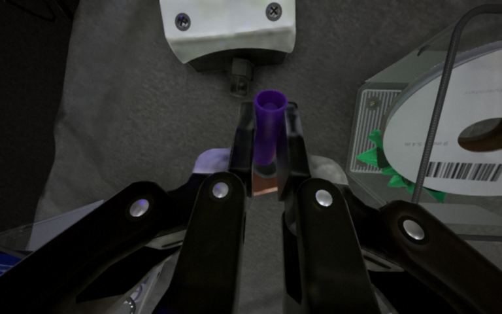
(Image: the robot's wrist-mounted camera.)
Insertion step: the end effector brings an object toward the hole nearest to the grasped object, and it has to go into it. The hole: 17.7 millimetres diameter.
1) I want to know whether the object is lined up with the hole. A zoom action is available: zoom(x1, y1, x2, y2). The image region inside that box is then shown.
zoom(210, 70, 320, 180)
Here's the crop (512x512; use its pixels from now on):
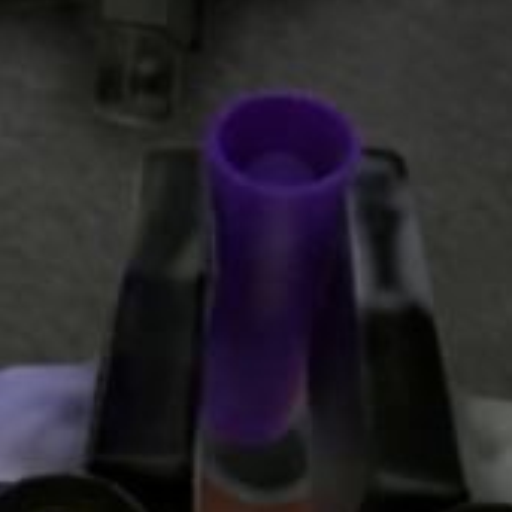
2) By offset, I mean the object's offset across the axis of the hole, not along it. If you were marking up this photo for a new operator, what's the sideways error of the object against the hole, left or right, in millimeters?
Left, 3.3 mm
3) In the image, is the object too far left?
Yes
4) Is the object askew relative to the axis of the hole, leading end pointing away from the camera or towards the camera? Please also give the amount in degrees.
towards, 11.2°
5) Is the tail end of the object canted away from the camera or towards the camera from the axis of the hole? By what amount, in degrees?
away, 11.2°
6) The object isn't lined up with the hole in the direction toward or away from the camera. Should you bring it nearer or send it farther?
Nearer
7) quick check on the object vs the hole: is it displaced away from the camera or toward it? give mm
away from the camera, 2.0 mm
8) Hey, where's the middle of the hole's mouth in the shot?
(265, 430)
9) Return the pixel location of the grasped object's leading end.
(248, 402)
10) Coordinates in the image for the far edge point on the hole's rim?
(277, 375)
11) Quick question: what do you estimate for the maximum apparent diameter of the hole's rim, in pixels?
121 px
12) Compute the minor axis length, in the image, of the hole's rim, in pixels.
114 px
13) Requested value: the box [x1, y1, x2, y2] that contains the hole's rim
[205, 373, 325, 489]
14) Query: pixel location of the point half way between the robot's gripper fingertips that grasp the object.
(268, 231)
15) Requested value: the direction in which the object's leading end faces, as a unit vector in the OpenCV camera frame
[0.00, 0.51, 0.86]
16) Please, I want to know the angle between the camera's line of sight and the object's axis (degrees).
31.5°
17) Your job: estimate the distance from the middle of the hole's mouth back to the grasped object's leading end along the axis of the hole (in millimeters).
4.3 mm
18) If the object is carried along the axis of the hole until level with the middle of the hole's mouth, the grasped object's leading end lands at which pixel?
(246, 412)
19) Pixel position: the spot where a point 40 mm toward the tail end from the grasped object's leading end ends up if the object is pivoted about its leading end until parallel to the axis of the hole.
(277, 249)
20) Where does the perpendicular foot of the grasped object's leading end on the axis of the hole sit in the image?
(267, 420)
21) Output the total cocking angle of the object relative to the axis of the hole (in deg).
11.4°
